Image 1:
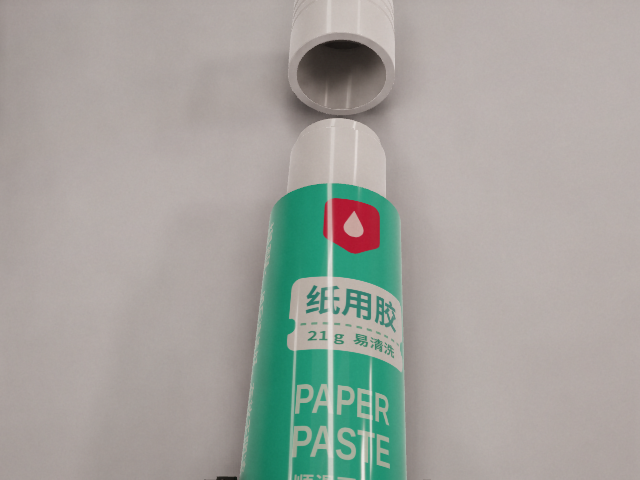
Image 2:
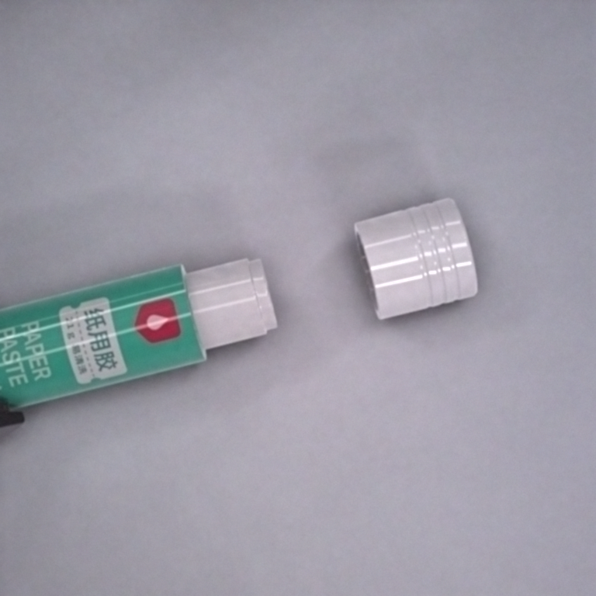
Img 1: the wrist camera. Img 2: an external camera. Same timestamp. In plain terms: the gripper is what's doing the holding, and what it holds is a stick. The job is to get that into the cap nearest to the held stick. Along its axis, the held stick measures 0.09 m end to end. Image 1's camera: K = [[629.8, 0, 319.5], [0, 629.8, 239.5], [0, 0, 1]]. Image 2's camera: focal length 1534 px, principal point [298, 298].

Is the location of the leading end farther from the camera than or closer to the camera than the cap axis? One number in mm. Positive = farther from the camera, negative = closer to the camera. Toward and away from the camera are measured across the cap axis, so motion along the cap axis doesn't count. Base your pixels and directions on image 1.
-3.2

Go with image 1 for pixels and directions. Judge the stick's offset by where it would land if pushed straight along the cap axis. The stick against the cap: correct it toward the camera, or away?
away

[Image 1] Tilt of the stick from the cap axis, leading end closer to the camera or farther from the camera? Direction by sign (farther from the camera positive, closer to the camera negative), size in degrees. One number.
-1

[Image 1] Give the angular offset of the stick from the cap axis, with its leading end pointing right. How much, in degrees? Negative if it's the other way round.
+1
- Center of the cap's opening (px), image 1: [341, 76]
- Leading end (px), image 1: [338, 147]
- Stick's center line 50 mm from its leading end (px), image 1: [327, 378]
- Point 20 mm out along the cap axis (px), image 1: [339, 139]
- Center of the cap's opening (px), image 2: [367, 271]
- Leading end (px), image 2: [268, 293]
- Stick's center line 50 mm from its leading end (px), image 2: [74, 342]
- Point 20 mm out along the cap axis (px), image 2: [290, 291]
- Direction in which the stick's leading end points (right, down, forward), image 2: [0.97, -0.25, 0.00]
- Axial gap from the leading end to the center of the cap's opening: 25.3 mm
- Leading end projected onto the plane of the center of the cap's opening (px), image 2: [366, 267]
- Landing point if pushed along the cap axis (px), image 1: [341, 65]
